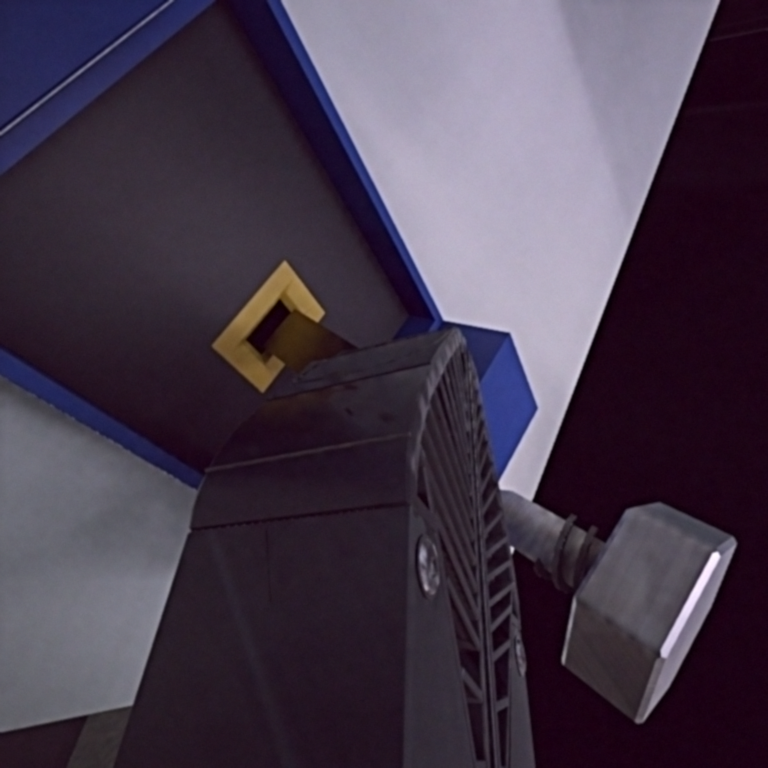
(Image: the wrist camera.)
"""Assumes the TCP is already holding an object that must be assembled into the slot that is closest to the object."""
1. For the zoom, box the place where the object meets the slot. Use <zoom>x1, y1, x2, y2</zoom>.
<zoom>240, 250, 380, 390</zoom>
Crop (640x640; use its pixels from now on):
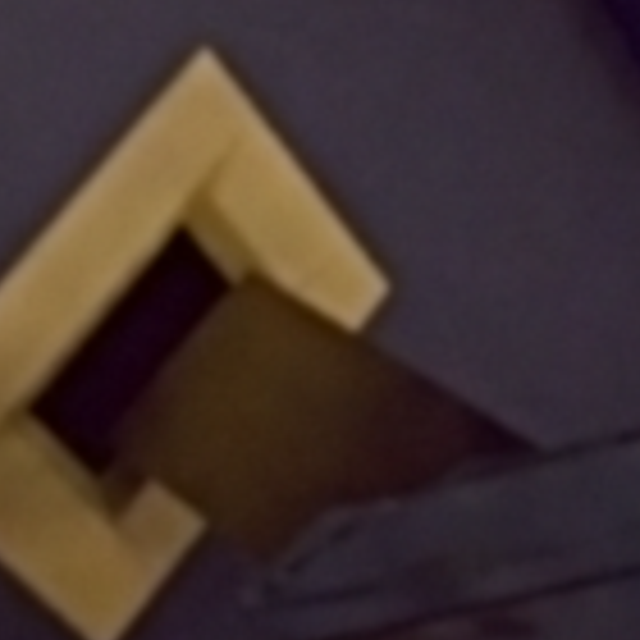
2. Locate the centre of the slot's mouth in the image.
[155, 356]
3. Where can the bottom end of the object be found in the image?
[204, 377]
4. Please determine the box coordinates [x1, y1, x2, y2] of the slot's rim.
[16, 197, 282, 513]
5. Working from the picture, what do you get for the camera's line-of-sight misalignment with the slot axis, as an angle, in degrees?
36
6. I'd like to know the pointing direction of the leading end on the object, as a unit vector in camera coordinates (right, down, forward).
[-0.62, -0.40, 0.68]
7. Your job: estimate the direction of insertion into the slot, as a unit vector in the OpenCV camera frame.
[-0.73, -0.24, 0.64]
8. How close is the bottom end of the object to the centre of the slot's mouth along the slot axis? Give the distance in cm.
0.1 cm
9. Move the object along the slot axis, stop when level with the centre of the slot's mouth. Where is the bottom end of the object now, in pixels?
[187, 372]
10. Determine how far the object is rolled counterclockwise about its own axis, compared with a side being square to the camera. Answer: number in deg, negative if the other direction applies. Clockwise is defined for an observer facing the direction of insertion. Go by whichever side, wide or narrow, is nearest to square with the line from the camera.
-6
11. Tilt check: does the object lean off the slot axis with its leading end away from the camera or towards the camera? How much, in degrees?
4° away
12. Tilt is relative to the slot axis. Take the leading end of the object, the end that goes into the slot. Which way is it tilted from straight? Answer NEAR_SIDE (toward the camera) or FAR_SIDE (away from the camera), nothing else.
FAR_SIDE
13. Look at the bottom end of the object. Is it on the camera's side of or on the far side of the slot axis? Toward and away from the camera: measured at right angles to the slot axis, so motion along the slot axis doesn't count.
far side
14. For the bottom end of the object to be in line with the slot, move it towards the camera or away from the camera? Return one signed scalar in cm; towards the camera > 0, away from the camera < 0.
0.2
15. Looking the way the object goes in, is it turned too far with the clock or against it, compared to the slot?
Against it
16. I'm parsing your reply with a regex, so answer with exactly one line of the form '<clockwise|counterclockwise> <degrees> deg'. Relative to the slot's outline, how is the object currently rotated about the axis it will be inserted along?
counterclockwise 6 deg
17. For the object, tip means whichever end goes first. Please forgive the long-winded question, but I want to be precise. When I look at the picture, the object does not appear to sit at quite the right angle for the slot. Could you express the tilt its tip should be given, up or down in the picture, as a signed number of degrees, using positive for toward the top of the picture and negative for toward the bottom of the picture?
-11°
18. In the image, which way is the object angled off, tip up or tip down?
Tip up
